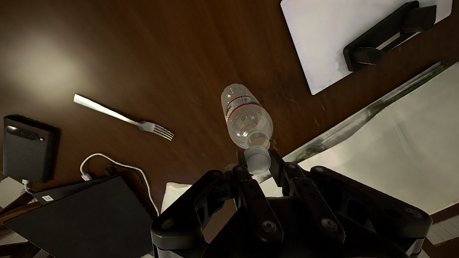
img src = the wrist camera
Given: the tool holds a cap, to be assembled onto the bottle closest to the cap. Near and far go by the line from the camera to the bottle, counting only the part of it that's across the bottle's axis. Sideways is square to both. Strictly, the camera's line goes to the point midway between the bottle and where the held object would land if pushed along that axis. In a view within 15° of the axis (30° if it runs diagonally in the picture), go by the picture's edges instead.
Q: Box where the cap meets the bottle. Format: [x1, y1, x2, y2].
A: [200, 110, 300, 210]
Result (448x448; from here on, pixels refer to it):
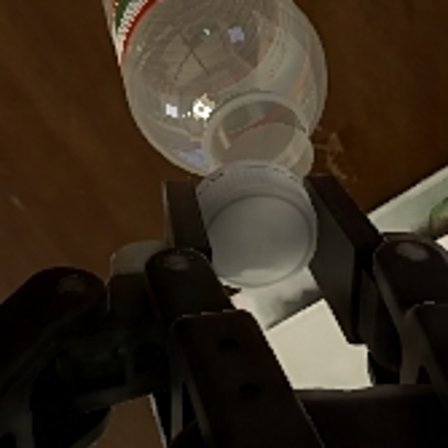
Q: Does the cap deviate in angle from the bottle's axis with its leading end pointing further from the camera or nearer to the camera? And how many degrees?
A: Further, 9°
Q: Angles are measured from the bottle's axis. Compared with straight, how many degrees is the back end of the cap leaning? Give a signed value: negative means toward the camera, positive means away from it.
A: -9°
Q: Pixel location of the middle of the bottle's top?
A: (267, 163)
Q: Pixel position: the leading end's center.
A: (248, 213)
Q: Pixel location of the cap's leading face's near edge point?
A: (225, 164)
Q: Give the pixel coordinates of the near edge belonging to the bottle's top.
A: (251, 127)
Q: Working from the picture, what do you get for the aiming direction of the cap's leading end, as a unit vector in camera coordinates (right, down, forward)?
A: [-0.03, -0.36, 0.93]
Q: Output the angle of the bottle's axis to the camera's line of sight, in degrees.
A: 39°
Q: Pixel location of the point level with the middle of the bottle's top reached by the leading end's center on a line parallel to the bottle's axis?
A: (229, 167)
